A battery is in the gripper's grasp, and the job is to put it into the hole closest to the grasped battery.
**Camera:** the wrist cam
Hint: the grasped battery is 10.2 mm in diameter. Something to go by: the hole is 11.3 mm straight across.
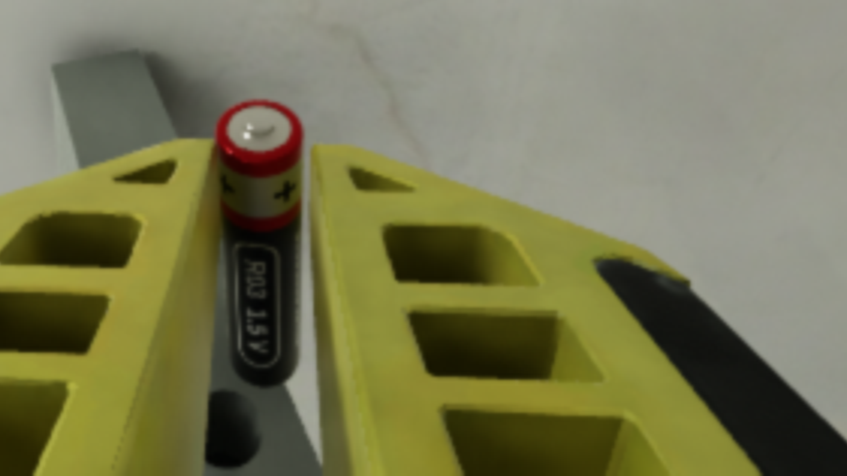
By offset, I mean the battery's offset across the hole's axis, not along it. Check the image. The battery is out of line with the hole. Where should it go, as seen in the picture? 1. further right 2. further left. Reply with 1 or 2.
2
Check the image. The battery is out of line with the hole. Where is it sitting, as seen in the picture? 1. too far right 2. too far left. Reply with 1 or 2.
1
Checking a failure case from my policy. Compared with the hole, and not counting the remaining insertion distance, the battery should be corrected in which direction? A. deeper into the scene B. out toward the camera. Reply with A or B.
B
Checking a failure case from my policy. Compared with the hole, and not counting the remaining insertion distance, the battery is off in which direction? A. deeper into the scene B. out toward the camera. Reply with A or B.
A
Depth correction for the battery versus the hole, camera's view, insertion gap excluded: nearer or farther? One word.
nearer
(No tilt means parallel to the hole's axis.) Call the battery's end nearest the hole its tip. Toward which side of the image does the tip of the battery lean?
Right
